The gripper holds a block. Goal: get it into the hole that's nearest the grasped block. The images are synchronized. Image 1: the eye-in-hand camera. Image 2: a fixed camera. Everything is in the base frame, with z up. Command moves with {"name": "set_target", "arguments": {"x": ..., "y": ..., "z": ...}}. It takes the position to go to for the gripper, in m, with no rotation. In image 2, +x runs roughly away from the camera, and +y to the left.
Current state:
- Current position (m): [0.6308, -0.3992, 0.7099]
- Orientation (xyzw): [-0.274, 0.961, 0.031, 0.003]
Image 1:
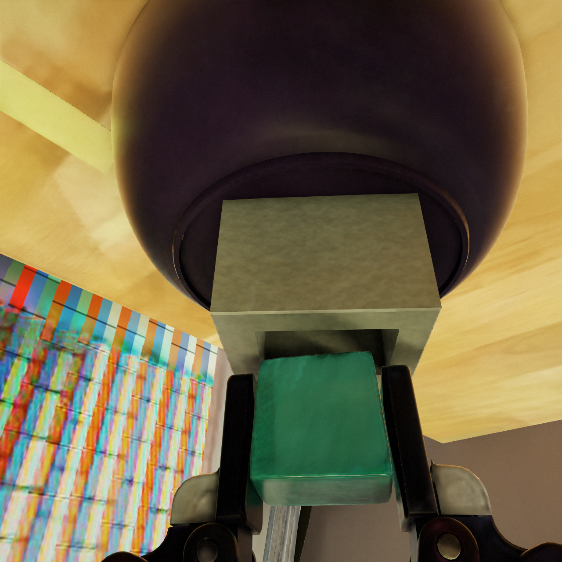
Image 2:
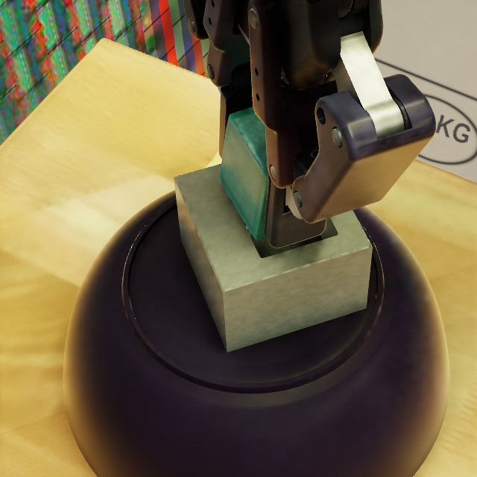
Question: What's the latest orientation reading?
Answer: [-0.274, 0.961, 0.031, 0.003]
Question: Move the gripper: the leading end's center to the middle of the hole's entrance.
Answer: {"name": "set_target", "arguments": {"x": 0.6315, "y": -0.4046, "z": 0.7059}}
